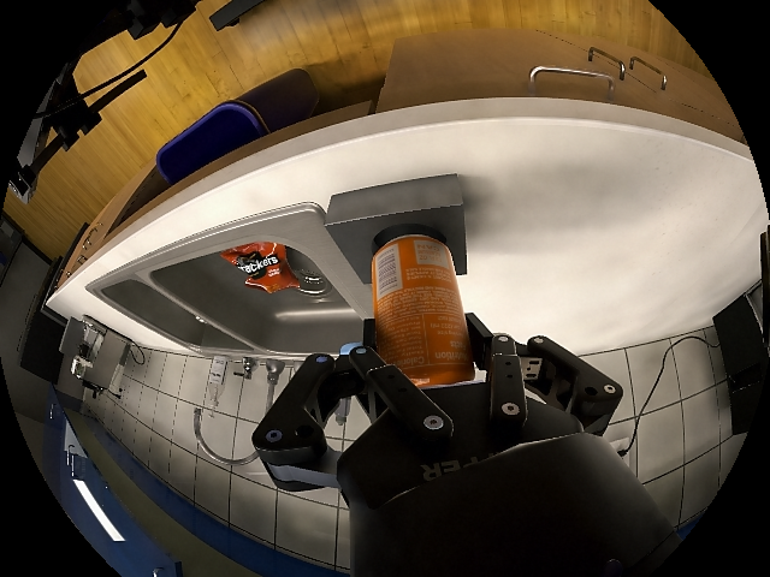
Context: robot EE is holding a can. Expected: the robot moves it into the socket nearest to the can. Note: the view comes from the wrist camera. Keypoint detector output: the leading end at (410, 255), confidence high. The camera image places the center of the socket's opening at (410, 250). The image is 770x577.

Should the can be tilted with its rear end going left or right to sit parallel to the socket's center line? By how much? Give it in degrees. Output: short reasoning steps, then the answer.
Leading end at (410, 255)
50 mm back along its center line: (418, 317)
If it were straight, that would be at (410, 317)
The difference has a component of 8.9 px right
At about 1.54 px/mm, that's 8.9 / 1.54 = 5.8 mm
Its rear end leans asin(5.8 / 50) = 7° that way, so its leading end points left
Final answer: Left, 7°

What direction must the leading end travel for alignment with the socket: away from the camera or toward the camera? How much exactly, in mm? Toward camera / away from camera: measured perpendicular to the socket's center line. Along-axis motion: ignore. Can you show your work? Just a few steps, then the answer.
Leading end at (410, 255), socket at (410, 250)
Gap along the axis ≈ 5.4 mm
Pushed straight in, it lands at (410, 249)
Its miss has a component of 0.3 px toward the camera
Scale that way ≈ 0.81 px/mm
Offset = 0.3 / 0.81 = 0.4 mm
Final answer: Away, 0.4 mm

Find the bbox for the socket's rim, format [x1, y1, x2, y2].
[371, 223, 448, 271]

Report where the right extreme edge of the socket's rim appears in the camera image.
(448, 250)

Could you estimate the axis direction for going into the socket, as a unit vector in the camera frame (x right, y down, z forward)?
[0.06, -0.87, 0.49]

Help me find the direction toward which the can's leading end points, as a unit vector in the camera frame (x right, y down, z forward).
[-0.06, -0.86, 0.51]
